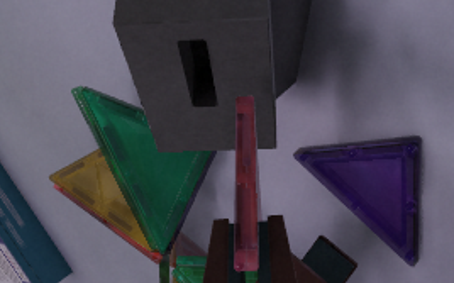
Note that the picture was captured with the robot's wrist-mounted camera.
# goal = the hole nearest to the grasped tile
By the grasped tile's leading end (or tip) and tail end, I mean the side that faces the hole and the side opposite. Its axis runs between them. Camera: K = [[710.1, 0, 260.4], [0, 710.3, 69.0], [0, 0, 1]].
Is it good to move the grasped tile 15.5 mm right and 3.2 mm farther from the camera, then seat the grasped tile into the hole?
No. That move goes the wrong way. Swing the grasped tile's tail end 3.8° left and 21.6° closer to the camera, pivoting on its leading end. Shift the grasped tile 15.5 mm left and 3.2 mm farther from the camera. Then push it straight in.
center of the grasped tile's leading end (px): [244, 96]
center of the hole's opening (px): [198, 75]
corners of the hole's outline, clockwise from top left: [176, 40], [205, 39], [218, 106], [192, 107]
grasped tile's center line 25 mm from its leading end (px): [248, 172]
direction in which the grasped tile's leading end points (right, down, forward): [-0.05, -0.97, 0.22]
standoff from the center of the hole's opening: 9.8 mm
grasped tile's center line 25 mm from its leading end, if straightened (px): [244, 164]
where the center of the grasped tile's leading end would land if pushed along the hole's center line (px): [244, 71]
